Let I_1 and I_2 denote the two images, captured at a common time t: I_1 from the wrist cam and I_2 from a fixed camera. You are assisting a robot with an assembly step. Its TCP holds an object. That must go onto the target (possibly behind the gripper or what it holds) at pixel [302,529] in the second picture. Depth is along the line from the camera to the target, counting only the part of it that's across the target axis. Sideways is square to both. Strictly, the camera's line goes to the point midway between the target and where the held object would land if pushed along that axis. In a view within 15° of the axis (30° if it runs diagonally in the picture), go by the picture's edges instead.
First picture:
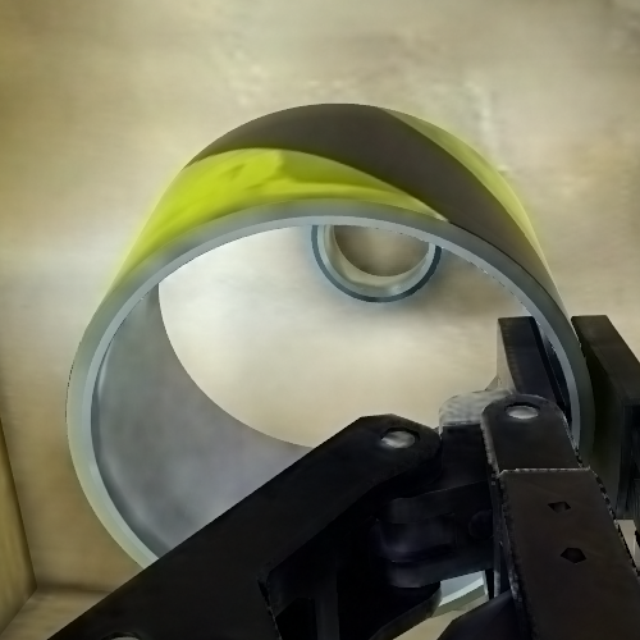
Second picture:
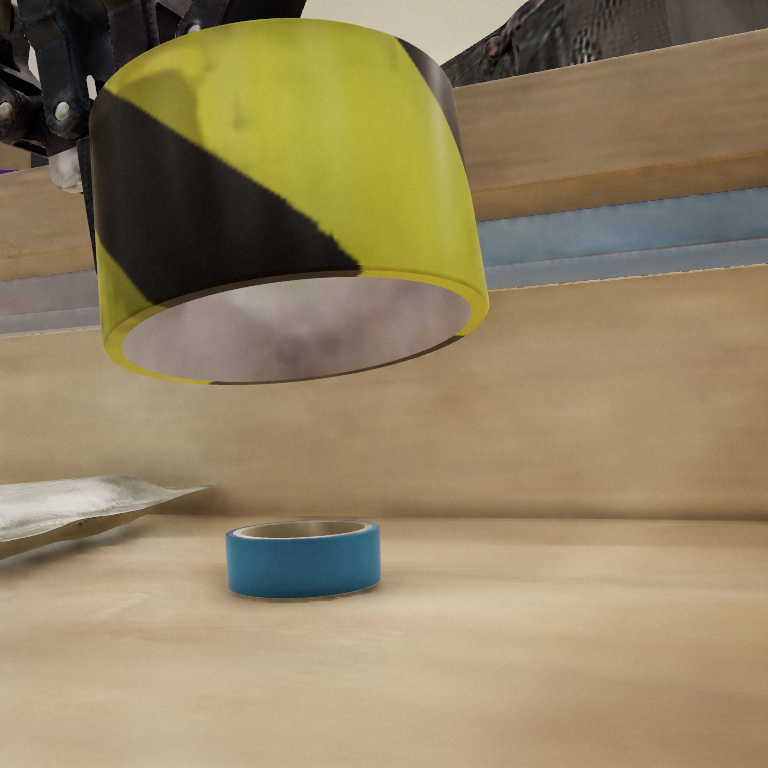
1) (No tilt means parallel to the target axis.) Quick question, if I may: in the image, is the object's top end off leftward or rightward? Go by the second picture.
It is off 4° leftward.
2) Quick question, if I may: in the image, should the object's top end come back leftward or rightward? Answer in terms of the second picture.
It should come back 4° rightward.
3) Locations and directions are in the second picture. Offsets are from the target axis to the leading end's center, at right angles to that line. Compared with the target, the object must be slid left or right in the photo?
Left
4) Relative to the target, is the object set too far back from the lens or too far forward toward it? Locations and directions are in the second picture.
Too far back from the lens, 1 mm.
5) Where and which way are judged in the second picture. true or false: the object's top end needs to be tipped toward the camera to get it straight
true
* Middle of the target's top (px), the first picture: [376, 240]
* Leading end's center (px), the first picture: [343, 301]
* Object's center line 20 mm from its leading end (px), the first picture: [340, 347]
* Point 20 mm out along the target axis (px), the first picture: [362, 262]
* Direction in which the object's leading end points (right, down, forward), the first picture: [-0.04, -0.46, 0.89]
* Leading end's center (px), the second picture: [300, 338]
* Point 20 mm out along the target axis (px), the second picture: [299, 439]
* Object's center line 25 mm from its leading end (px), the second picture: [289, 235]
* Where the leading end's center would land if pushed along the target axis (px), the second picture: [307, 528]
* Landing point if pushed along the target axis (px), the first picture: [374, 246]
